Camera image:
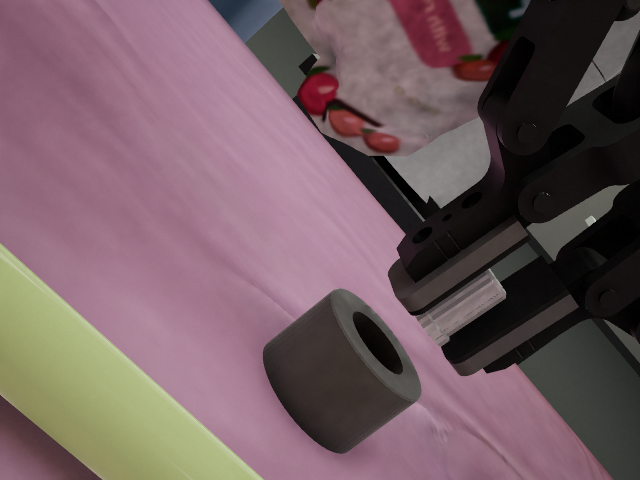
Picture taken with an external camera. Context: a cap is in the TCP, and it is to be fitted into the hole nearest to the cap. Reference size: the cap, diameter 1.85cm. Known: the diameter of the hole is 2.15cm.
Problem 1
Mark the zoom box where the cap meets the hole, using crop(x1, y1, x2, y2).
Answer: crop(280, 190, 540, 450)
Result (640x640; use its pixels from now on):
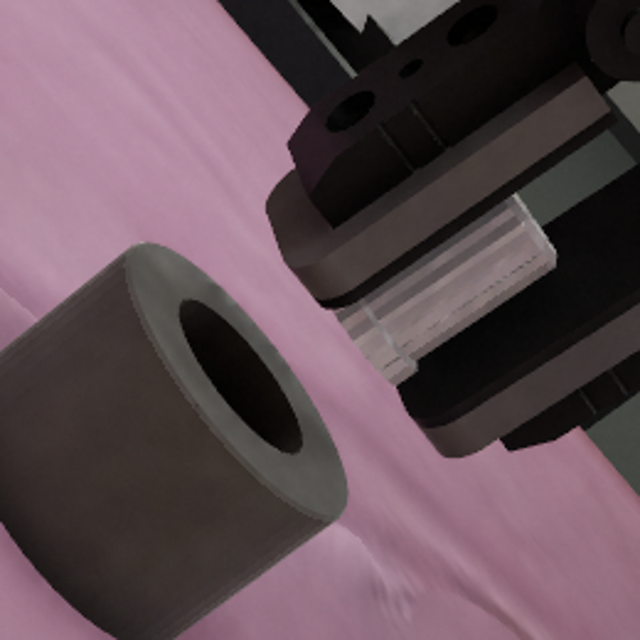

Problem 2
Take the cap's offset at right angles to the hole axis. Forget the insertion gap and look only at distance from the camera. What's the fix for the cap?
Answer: Move it toward the camera.

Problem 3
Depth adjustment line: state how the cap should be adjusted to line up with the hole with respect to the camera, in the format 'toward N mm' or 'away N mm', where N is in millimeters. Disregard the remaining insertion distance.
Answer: toward 3.4 mm

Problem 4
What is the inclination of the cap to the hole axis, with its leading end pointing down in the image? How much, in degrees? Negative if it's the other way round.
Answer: -3

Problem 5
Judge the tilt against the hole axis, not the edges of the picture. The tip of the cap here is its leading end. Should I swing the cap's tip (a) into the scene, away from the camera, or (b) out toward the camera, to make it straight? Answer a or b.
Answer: a

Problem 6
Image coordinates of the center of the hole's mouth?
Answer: (241, 375)

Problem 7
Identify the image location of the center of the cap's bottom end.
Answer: (348, 317)

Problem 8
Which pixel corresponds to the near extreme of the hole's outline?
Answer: (218, 392)

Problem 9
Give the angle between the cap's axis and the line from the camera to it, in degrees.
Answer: 83°

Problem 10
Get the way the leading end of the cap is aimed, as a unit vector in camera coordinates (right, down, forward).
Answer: [-0.80, 0.57, 0.16]

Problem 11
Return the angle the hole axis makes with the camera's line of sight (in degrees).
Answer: 73°

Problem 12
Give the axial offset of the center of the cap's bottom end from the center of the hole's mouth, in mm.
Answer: 13.3 mm

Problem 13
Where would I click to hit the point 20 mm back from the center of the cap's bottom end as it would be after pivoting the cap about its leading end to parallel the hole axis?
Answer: (487, 211)

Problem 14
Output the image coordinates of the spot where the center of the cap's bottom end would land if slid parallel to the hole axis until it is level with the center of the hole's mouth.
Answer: (259, 385)
